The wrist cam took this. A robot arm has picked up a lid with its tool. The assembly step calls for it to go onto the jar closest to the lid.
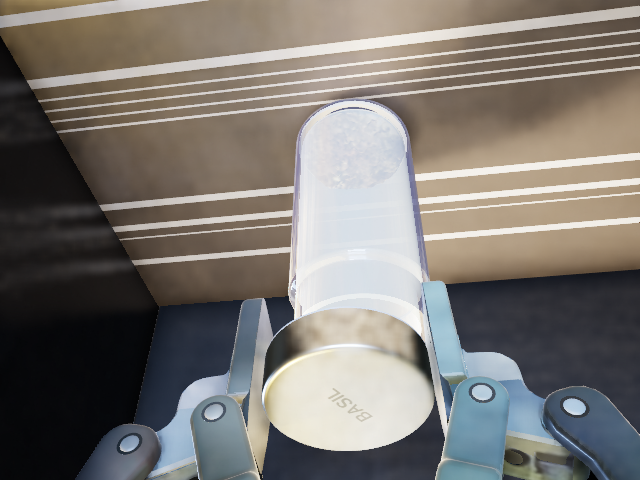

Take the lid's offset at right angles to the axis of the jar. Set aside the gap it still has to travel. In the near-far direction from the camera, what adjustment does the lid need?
Move it farther from the camera.
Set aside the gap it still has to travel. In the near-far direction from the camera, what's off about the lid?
It's too near the camera.
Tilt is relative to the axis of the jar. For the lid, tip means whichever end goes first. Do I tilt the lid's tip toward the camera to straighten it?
Yes.
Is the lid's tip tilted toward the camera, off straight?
No.
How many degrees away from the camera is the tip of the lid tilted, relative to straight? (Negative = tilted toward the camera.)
9.4°
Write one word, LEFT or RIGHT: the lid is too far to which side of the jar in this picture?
LEFT
